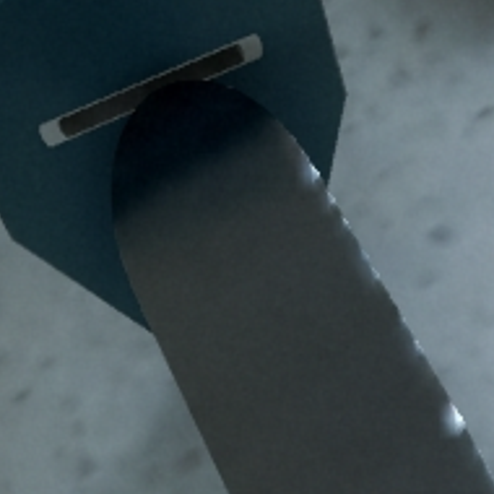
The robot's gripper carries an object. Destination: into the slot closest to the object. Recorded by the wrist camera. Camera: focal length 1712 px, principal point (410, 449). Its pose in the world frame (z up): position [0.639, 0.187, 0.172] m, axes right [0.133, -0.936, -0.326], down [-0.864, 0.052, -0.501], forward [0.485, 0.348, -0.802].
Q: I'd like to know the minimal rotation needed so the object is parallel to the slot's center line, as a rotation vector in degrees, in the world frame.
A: [-2, 4, 1]

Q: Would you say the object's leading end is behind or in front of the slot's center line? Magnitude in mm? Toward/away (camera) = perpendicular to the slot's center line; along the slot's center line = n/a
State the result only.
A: 0 mm

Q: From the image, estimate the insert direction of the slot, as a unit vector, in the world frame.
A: [0.84, 0.54, 0.00]

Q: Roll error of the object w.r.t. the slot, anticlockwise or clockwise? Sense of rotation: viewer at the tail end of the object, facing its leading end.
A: Anticlockwise

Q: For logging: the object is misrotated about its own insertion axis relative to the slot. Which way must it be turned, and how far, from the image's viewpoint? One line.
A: clockwise 17 degrees

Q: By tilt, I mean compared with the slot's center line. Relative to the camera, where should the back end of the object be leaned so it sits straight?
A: Toward the camera

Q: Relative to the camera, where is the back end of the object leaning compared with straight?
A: Away from the camera

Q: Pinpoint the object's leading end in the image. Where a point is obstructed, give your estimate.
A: (152, 95)

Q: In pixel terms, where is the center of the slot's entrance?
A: (152, 90)

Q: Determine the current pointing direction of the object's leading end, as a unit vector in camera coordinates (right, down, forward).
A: [-0.41, -0.74, 0.54]

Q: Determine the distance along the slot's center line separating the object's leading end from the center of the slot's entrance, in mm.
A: 1 mm

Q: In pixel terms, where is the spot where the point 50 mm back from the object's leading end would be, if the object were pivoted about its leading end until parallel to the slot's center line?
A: (313, 398)

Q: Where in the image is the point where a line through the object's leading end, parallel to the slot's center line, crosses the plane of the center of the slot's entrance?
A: (150, 89)

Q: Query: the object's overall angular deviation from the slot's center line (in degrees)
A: 4 deg
